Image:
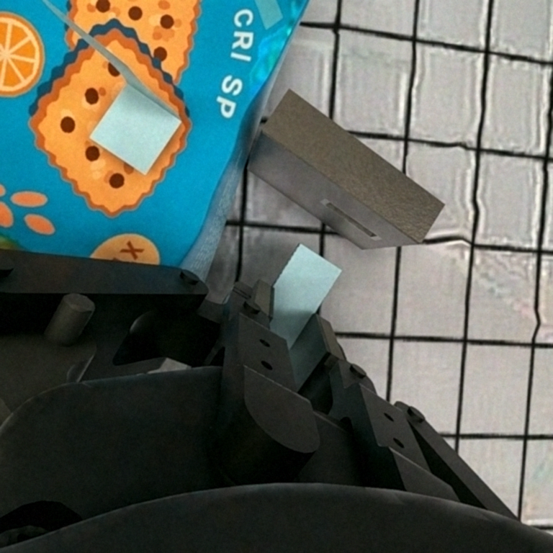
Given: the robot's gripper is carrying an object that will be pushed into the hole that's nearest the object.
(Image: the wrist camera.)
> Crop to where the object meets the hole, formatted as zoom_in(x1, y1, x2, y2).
zoom_in(240, 120, 480, 360)
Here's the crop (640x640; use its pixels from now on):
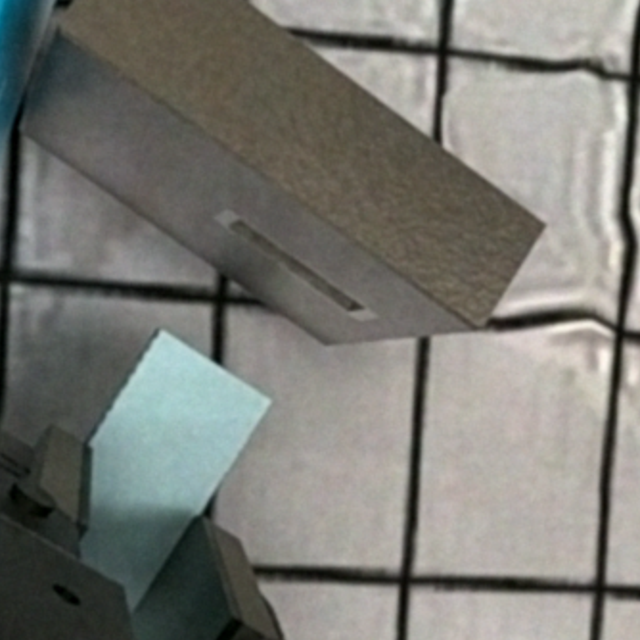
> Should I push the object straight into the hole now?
Not yet. Tilt the object's tail end 6° nearer to the camera, pivoting on its leading end. Move the object 2.2 mm to the right and 5.3 mm further from the camera. Then push it straight in.
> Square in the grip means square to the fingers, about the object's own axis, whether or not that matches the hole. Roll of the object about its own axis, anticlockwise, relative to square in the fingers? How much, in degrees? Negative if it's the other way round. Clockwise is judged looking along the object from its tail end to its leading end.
-2
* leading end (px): (215, 364)
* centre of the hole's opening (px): (295, 266)
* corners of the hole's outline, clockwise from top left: (226, 225), (239, 218), (366, 308), (348, 312)
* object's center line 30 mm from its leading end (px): (102, 542)
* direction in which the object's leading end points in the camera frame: [0.53, -0.84, -0.04]
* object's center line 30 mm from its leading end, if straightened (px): (100, 543)
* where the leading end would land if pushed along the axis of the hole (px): (288, 250)
